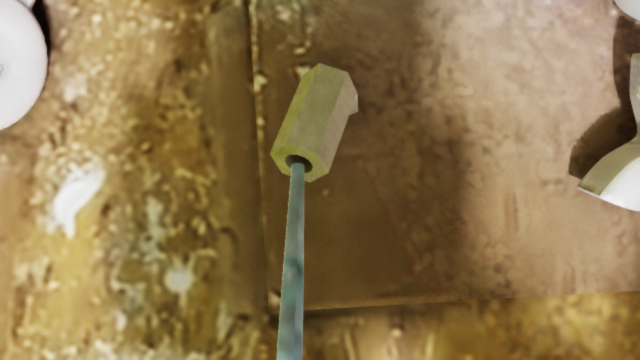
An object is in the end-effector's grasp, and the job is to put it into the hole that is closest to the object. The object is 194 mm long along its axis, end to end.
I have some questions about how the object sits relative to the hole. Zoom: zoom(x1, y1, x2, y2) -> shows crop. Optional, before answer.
zoom(220, 120, 360, 260)
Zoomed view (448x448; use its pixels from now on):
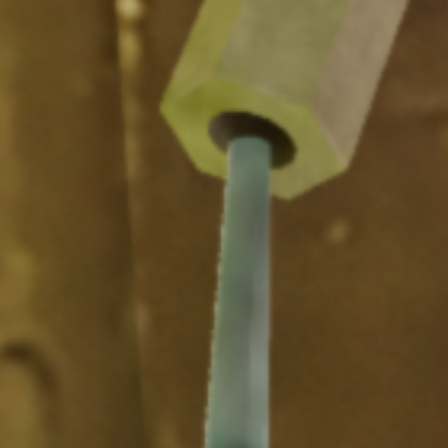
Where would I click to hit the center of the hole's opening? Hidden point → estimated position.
[252, 140]
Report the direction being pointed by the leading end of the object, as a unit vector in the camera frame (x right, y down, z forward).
[0.02, -0.87, 0.49]
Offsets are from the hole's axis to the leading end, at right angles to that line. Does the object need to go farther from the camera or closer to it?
Farther from the camera, by 2.1 mm.
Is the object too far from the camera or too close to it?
Too close to the camera, by 2.1 mm.
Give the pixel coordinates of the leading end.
[249, 146]
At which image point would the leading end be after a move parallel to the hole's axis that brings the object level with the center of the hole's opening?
[256, 128]
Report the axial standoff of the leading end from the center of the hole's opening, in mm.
2.1 mm
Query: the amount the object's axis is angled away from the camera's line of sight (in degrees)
60 degrees
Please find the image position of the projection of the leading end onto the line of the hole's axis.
[244, 159]
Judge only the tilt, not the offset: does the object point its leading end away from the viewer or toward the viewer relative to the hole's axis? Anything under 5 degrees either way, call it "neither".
neither
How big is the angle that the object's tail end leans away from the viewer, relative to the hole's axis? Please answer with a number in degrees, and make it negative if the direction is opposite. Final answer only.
1
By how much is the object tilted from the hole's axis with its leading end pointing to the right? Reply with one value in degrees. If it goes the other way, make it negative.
-16
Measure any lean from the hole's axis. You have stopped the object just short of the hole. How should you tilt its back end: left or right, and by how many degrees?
Left, 16°
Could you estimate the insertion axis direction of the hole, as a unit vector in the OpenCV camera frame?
[0.29, -0.79, 0.54]
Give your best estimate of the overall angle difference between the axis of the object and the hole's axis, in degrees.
16 degrees
